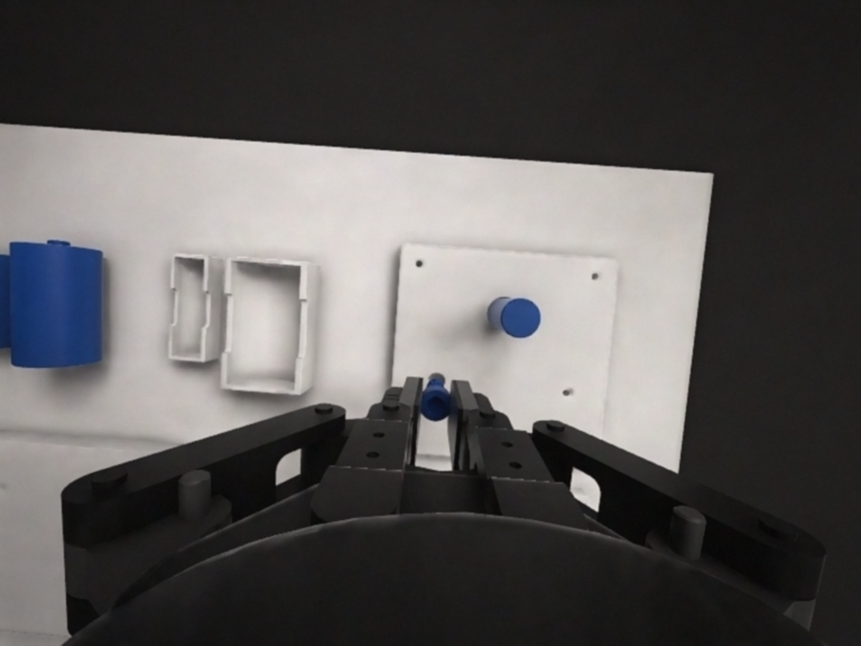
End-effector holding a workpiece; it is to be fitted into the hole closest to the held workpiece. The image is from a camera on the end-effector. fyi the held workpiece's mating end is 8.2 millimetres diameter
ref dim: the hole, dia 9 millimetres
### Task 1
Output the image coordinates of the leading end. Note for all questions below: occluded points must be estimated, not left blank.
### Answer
(435, 387)

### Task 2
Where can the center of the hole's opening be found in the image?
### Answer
(436, 381)

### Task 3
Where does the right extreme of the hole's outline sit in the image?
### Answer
(445, 381)

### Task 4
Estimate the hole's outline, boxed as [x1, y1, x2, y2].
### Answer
[427, 372, 445, 390]

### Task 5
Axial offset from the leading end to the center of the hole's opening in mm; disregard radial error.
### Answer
Unclear when looking along the axis: probably 4 to 26 mm. A side view would help.

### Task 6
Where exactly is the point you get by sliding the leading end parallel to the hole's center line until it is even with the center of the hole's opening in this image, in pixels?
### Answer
(435, 378)

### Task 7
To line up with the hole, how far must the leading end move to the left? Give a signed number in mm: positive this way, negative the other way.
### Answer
-0.4

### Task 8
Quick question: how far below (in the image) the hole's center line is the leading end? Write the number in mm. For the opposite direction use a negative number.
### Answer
-1.5
